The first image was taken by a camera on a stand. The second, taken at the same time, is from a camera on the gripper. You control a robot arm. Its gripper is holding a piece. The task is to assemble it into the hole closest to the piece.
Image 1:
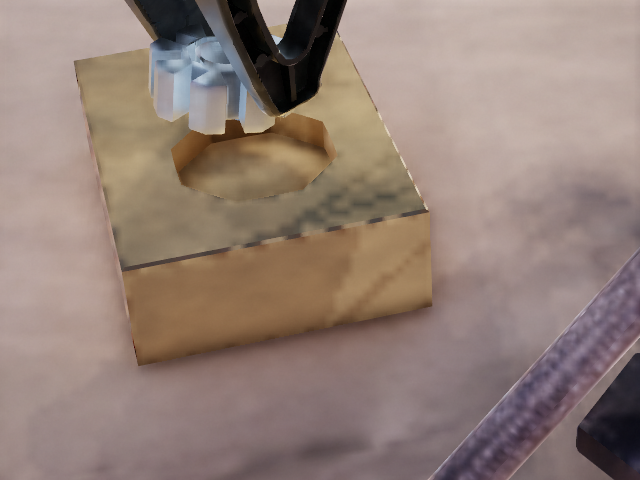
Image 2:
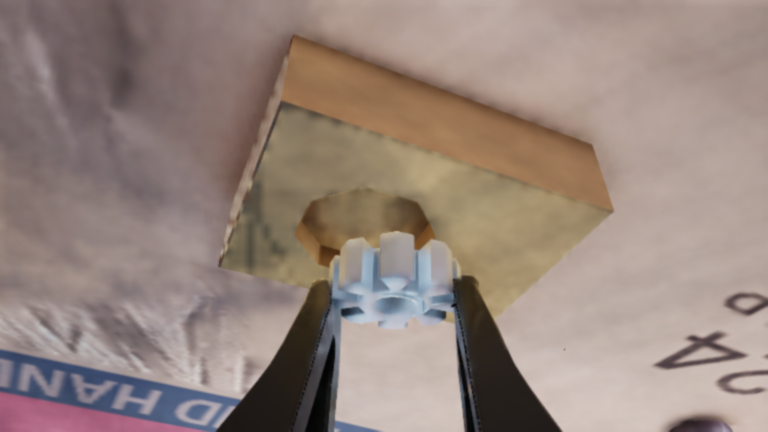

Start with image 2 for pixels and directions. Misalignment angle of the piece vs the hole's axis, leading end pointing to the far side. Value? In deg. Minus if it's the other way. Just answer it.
-10
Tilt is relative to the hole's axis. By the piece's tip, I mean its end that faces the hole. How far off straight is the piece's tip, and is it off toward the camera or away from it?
10°, toward the camera
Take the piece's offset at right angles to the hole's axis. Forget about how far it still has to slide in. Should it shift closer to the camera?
No
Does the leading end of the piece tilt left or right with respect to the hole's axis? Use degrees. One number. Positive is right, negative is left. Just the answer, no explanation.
1
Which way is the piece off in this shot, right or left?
It's off to the right.
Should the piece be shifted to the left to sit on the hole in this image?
Yes
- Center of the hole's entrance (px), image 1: (253, 152)
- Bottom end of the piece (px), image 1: (221, 101)
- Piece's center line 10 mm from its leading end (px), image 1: (223, 60)
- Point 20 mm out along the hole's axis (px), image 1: (245, 74)
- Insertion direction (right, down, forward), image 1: [0.07, 0.80, 0.60]
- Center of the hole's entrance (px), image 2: (364, 235)
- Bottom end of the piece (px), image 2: (395, 262)
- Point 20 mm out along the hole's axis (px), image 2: (362, 298)
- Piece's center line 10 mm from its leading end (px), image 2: (394, 298)
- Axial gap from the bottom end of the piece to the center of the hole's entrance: 10.4 mm
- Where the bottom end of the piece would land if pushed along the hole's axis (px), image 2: (394, 230)
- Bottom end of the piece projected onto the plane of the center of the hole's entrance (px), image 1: (225, 141)
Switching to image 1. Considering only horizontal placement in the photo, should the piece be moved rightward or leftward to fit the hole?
It should be moved rightward.
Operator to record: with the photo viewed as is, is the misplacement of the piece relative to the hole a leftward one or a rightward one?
Leftward
